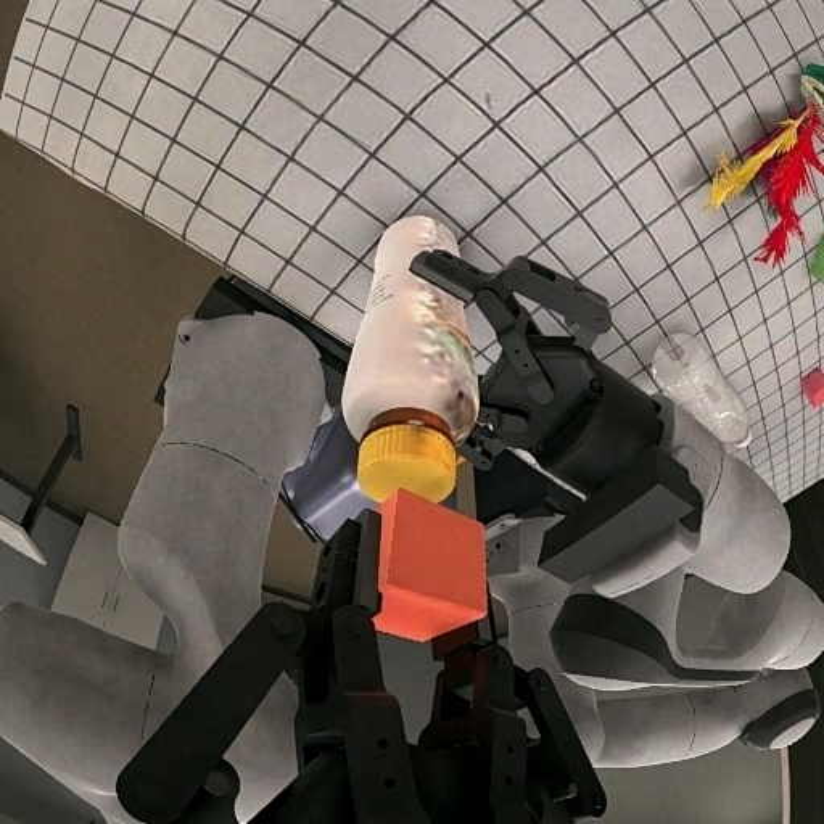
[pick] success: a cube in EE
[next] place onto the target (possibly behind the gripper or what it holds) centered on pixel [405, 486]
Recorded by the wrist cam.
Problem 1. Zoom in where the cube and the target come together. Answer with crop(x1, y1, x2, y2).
crop(270, 420, 510, 660)
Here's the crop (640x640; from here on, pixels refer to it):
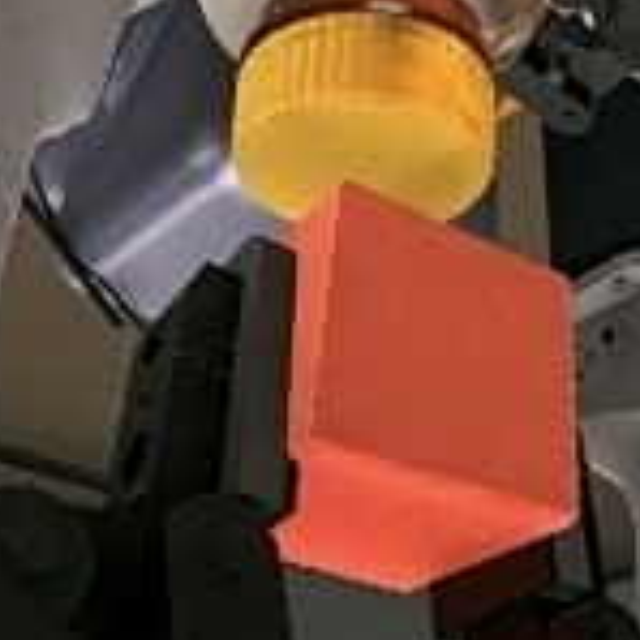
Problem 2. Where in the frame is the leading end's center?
(387, 289)
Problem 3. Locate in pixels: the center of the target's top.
(361, 176)
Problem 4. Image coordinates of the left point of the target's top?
(232, 168)
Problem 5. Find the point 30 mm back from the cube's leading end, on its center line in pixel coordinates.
(370, 494)
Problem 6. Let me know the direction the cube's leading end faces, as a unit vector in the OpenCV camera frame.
[0.07, -0.64, 0.77]
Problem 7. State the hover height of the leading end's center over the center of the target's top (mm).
19 mm
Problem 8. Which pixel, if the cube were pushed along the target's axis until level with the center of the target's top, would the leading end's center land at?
(391, 172)
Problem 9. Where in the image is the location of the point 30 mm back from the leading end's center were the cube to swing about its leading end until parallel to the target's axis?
(378, 504)
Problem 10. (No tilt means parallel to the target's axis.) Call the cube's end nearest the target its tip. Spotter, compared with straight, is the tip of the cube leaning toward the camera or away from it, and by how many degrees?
Away from the camera, 7°
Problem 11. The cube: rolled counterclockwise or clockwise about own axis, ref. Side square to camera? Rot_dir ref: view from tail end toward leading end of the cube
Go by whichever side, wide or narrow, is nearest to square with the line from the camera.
Clockwise
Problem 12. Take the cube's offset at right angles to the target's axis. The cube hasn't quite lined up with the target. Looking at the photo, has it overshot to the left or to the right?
It has overshot to the right.
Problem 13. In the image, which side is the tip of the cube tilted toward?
Right
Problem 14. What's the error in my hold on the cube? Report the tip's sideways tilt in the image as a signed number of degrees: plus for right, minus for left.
2°
